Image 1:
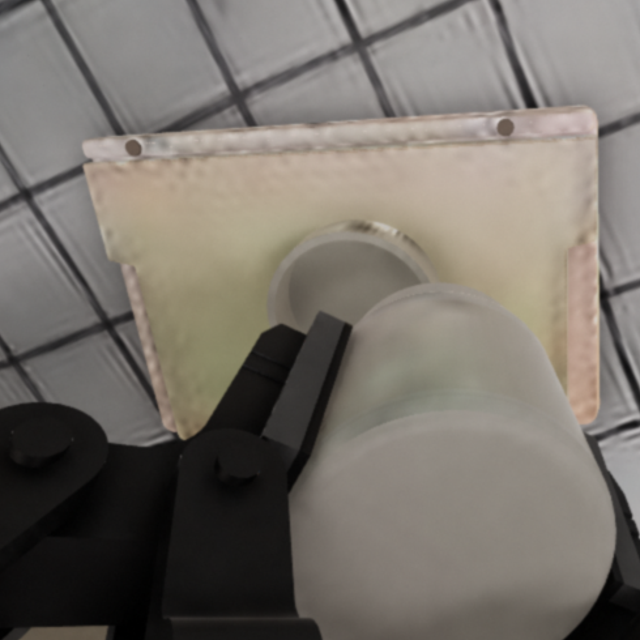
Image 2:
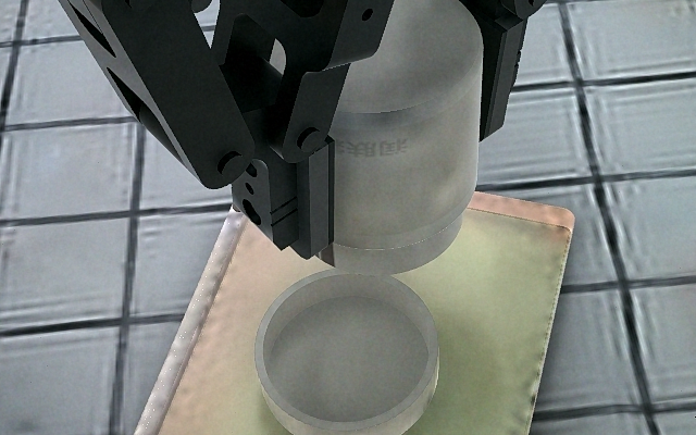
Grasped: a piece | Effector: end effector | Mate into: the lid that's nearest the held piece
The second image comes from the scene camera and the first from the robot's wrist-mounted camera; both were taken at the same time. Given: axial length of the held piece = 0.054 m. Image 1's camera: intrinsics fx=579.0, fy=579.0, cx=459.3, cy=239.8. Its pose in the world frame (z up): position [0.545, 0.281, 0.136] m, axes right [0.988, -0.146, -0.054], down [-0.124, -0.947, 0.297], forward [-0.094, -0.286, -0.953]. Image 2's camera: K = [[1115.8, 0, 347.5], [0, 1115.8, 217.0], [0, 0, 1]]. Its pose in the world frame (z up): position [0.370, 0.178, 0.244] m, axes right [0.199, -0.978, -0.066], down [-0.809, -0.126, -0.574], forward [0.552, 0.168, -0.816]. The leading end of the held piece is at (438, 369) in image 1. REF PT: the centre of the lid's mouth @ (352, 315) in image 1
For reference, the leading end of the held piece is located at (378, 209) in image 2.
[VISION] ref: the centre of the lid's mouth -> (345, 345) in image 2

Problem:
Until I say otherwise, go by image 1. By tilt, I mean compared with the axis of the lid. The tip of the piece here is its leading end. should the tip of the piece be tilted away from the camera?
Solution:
no

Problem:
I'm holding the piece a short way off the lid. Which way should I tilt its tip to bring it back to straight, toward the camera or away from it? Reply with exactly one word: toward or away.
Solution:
toward

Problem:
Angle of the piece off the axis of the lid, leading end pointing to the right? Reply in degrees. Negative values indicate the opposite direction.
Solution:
-6

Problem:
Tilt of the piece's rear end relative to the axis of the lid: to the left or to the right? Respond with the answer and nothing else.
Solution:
right

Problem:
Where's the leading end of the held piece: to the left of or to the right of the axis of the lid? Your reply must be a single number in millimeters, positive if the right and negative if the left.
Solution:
24.3

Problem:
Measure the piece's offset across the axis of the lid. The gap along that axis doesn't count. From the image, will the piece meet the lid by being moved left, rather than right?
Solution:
Yes
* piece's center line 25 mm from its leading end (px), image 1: (442, 435)
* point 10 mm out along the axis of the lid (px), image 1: (343, 331)
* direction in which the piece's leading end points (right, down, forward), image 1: [-0.07, -0.27, 0.96]
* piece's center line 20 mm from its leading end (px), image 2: (375, 151)
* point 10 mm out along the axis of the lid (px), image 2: (343, 325)
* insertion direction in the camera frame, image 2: [0.07, 0.57, 0.82]
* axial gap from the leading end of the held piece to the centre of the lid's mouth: 25.5 mm
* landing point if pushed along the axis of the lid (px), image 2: (382, 265)
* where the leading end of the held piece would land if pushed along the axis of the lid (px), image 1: (446, 321)

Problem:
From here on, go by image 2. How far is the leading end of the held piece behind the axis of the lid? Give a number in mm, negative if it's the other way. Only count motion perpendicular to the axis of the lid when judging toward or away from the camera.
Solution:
22.6

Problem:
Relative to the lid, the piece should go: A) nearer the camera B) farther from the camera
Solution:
A
